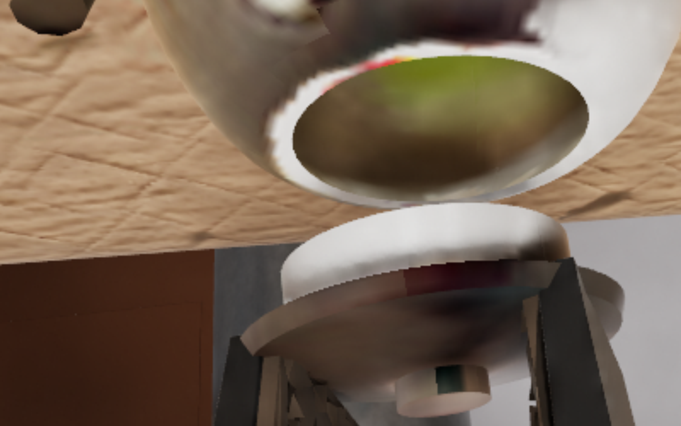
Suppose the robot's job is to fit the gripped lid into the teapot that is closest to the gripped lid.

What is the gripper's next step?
Shift the gripped lid 0.4 cm right and 0.2 cm away from the camera. Then guide it straight in.
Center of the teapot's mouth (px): (442, 137)
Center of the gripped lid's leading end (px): (426, 262)
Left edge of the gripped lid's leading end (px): (282, 282)
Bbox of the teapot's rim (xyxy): [294, 54, 589, 201]
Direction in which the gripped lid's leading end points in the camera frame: [-0.15, -0.88, 0.45]
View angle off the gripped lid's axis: 70°
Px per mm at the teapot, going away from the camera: 3.6
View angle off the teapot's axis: 61°
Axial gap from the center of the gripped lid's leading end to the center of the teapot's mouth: 1.8 cm
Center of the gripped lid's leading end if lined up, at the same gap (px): (456, 266)
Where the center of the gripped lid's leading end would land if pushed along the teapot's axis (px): (414, 132)
